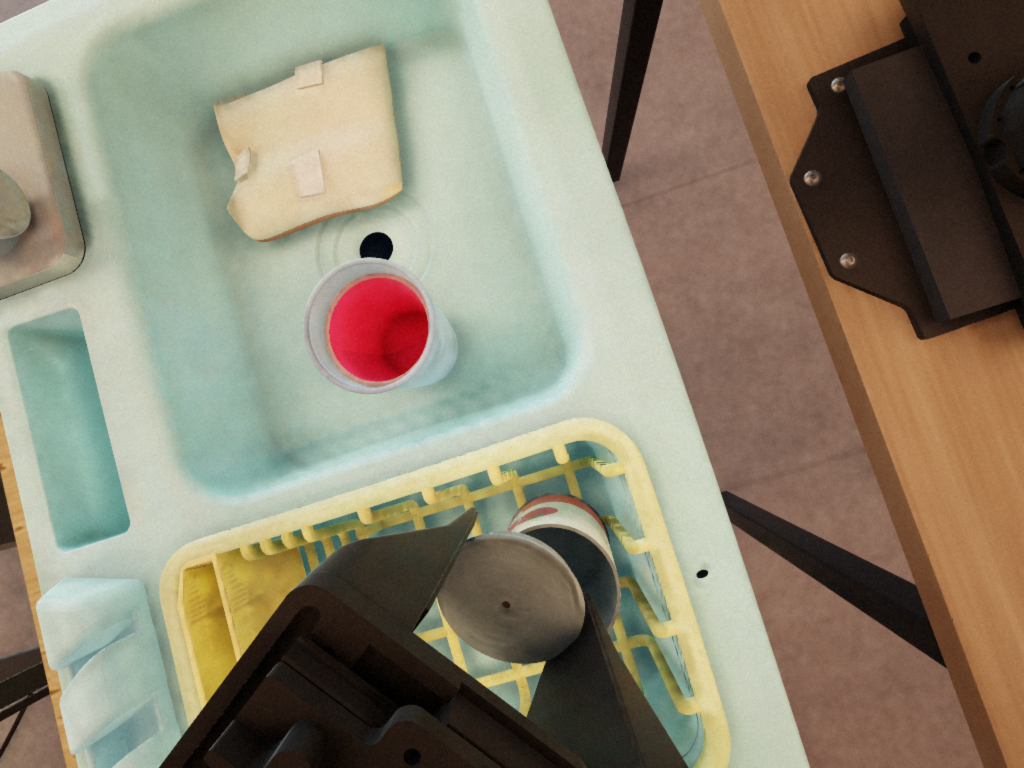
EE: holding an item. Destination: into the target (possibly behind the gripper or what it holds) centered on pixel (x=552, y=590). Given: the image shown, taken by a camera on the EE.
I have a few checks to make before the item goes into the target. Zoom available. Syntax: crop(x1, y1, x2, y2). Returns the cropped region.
crop(350, 390, 720, 760)
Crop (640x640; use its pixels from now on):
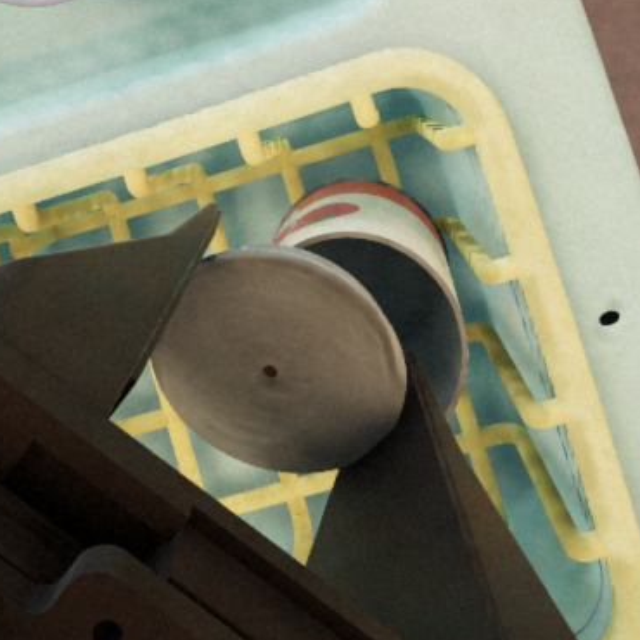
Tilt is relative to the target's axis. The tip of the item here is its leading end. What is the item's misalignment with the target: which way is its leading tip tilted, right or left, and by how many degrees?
Right, 4 degrees
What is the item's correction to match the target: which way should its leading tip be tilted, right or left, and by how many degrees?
Left, 4 degrees
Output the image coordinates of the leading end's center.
[281, 341]
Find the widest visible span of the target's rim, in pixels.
226
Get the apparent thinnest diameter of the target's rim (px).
215
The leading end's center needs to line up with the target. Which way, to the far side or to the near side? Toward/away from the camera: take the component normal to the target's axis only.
Far side
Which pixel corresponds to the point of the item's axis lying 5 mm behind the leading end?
[275, 360]
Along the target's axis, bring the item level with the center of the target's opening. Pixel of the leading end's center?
[286, 322]
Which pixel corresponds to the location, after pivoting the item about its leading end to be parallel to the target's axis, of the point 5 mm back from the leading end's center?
[278, 351]
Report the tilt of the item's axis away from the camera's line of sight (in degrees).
42
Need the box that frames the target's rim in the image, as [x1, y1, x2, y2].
[244, 238, 461, 458]
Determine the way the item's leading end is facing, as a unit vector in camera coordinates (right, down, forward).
[0.23, -0.29, 0.93]
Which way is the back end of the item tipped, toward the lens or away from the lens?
Away from the lens
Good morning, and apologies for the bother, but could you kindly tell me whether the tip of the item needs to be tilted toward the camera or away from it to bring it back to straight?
Away
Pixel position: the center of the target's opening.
[350, 347]
